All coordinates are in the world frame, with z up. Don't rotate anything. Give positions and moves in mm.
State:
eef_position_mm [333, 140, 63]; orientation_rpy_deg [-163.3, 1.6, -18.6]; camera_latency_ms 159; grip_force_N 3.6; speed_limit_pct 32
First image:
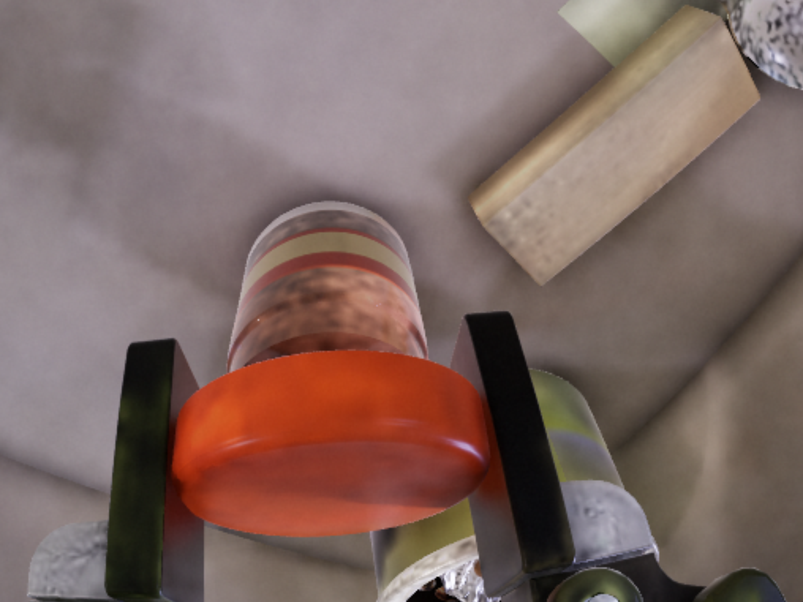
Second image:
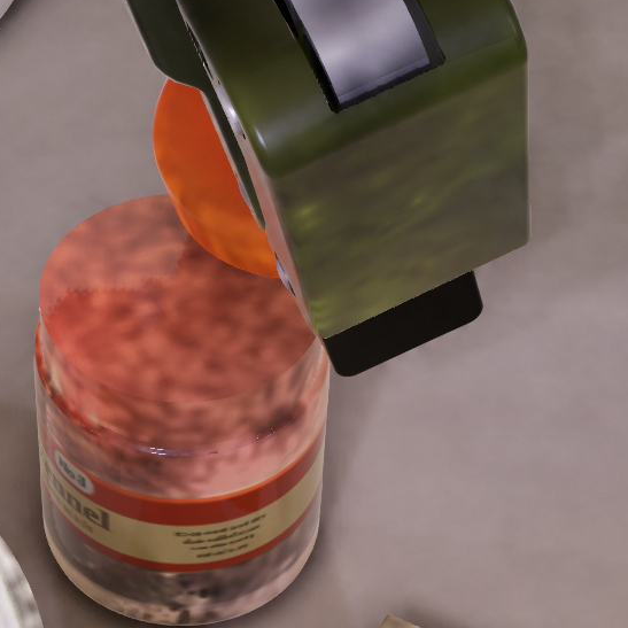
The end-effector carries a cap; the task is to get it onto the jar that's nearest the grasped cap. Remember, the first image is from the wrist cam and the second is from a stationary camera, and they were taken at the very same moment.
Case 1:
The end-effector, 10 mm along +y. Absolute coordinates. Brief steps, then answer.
Now at [333, 140, 63]
Move by [0, 10, 0]
x: 333 + 0 = 333
y: 140 + 10 = 150
z: 63 + 0 = 63
=> [333, 150, 63]
